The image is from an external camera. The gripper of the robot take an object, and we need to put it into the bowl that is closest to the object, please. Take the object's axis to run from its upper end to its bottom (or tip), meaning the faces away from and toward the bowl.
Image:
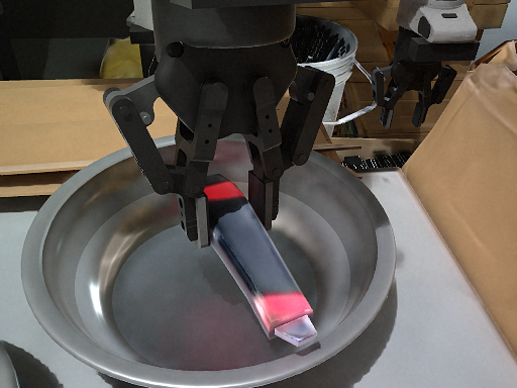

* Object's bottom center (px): (243, 250)
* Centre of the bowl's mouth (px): (214, 221)
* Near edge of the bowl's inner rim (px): (210, 376)
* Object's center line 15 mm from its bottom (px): (243, 234)
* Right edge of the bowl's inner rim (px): (380, 218)
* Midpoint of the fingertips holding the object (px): (230, 225)
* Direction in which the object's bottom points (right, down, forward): [-0.02, 0.78, 0.63]
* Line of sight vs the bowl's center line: 49°
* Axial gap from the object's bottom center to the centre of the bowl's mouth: 7.5 mm
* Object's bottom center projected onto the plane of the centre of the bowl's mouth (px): (242, 259)
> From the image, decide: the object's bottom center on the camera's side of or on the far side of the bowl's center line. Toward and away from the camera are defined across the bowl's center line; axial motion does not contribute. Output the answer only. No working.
Camera's side
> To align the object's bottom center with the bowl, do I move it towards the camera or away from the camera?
Away
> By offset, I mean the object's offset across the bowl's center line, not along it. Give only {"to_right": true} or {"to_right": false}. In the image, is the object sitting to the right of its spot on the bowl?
{"to_right": true}
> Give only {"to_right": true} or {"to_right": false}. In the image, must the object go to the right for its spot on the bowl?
{"to_right": false}
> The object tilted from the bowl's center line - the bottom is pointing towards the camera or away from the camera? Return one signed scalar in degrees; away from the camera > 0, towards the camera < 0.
1
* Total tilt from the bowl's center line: 1°
